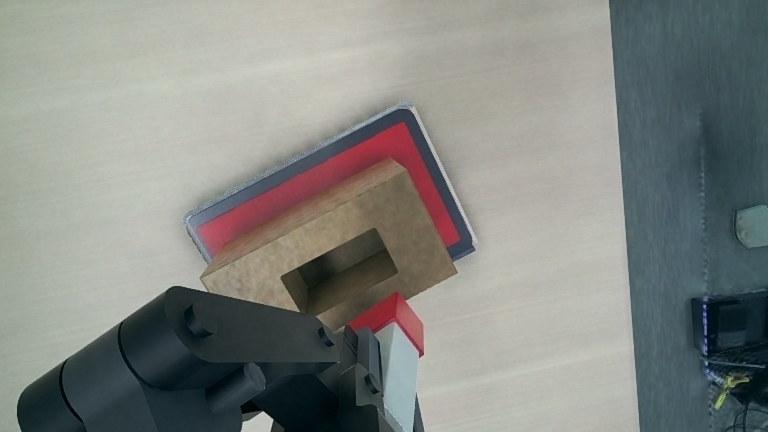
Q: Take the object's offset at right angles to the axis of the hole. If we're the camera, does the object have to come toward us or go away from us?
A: toward us
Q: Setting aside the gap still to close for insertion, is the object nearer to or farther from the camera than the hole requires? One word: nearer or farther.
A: farther
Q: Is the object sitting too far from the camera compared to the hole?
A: Yes
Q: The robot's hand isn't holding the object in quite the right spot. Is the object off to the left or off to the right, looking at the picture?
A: It's off to the right.
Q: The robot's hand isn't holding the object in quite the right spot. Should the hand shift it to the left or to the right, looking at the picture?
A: It should shift it to the left.
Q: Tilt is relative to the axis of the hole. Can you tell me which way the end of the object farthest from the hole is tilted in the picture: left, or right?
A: Left
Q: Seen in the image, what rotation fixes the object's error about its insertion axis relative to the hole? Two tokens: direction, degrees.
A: clockwise 10
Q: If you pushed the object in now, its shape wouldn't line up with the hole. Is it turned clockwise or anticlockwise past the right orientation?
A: It's turned anticlockwise past it.
